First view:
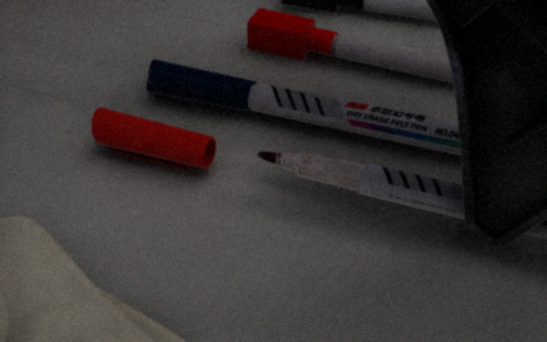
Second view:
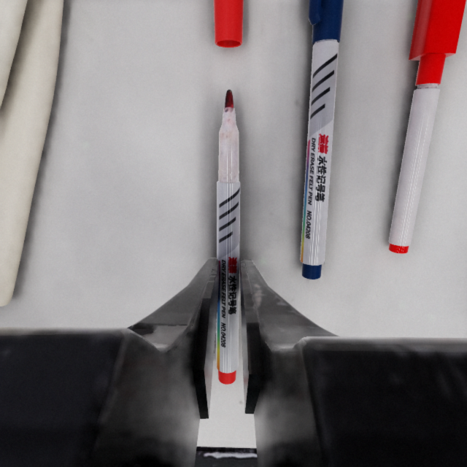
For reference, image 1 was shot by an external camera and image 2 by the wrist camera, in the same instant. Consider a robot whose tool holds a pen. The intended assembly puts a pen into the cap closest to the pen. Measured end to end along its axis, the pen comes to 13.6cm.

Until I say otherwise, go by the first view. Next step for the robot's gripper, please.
Shift the pen 3 mm toward the bottom of the picture and 2 mm further from the camera. Then slide it straight in.
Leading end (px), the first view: [257, 153]
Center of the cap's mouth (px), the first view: [209, 152]
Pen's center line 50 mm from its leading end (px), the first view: [405, 188]
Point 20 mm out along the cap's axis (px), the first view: [265, 167]
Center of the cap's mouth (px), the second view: [228, 43]
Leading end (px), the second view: [229, 89]
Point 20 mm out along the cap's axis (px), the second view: [228, 98]
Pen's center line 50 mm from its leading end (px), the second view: [228, 213]
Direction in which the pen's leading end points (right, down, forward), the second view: [0.01, -0.96, -0.26]
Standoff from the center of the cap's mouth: 17 mm
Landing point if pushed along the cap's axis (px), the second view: [229, 40]
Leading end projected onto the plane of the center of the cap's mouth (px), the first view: [209, 141]
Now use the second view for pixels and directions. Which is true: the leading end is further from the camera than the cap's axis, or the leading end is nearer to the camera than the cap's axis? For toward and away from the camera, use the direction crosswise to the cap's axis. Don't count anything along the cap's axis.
Nearer
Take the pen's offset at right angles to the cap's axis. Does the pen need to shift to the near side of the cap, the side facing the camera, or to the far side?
far
